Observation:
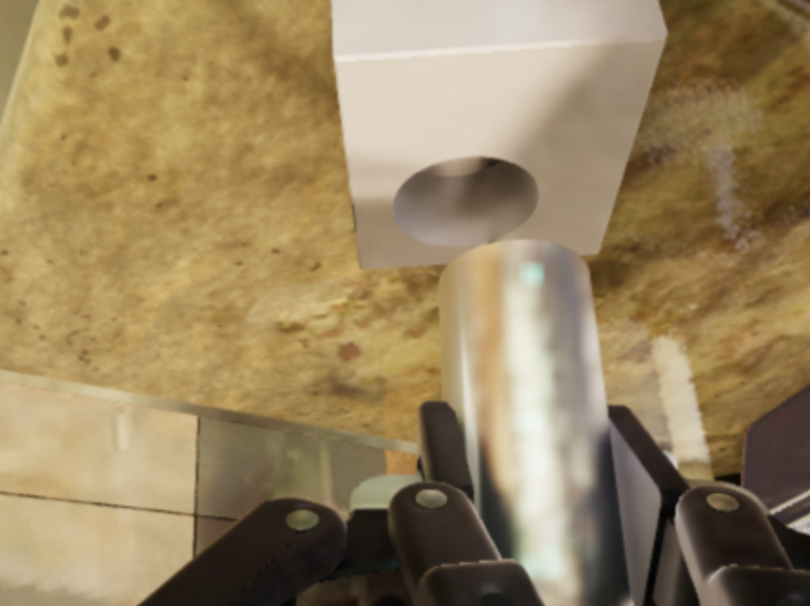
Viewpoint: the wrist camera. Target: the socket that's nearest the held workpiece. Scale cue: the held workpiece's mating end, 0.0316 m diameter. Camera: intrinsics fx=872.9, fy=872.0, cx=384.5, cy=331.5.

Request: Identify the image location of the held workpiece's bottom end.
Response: [513, 279]
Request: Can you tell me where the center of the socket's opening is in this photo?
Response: [465, 204]
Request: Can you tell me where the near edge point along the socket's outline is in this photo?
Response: [457, 157]
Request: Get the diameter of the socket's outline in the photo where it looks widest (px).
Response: 147 px
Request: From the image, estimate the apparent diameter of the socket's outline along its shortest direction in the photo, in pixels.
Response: 88 px
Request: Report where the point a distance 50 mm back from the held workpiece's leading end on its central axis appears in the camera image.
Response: [531, 513]
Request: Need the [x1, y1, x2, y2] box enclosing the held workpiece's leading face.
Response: [438, 237, 589, 315]
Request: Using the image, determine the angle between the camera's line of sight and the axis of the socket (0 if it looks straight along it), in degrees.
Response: 54°
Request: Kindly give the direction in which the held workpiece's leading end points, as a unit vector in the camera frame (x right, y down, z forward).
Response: [0.00, -0.88, 0.47]
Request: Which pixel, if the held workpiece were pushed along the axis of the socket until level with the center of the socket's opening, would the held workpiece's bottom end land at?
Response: [495, 158]
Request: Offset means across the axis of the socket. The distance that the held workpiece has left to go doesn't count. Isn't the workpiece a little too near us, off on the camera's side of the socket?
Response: Yes
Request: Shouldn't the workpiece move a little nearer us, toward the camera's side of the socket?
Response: No
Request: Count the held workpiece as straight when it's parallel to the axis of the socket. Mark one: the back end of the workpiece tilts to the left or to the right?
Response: left
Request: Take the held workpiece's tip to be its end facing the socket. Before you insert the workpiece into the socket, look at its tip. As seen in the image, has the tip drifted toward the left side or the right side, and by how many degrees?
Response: The right side, 3 degrees
